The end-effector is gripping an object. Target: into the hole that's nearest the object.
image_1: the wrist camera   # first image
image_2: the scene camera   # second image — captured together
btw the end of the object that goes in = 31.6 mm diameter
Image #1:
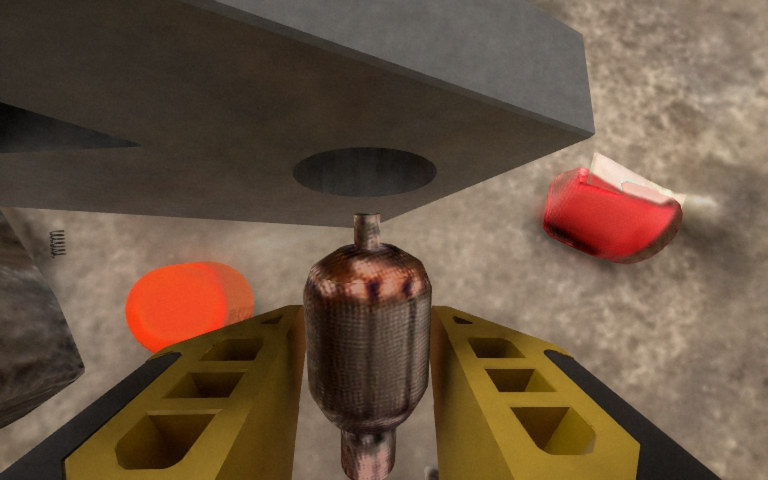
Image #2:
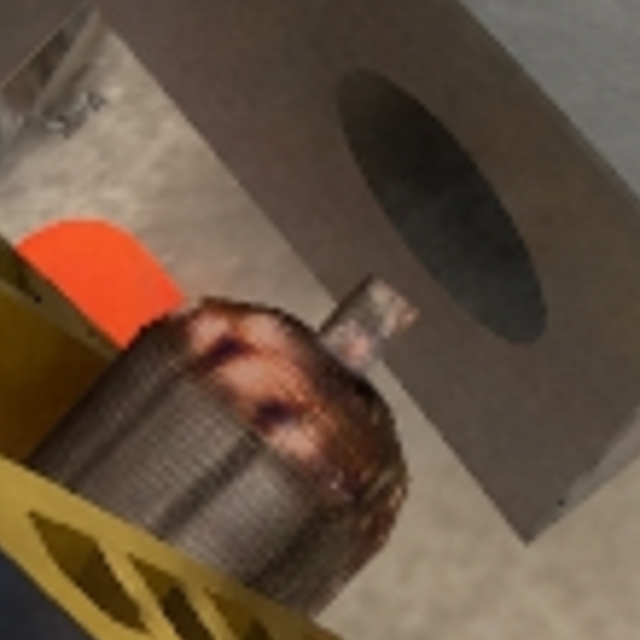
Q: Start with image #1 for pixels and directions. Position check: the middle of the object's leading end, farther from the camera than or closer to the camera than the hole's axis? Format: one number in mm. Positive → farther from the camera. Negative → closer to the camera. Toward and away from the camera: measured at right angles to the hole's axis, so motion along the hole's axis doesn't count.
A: 6.7

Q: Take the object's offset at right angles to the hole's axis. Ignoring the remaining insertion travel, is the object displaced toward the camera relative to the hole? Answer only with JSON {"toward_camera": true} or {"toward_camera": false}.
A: {"toward_camera": false}

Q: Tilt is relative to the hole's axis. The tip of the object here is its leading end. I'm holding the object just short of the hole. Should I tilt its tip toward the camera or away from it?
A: Away from the camera.

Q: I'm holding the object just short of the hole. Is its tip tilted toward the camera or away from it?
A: Toward the camera.
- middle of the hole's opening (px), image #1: (365, 177)
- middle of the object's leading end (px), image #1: (366, 213)
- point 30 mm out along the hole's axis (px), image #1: (368, 304)
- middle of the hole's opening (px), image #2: (436, 208)
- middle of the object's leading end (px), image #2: (395, 291)
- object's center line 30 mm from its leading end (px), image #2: (202, 498)
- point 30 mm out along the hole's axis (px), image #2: (195, 378)
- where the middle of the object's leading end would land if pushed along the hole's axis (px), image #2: (449, 252)
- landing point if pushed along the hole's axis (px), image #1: (366, 186)
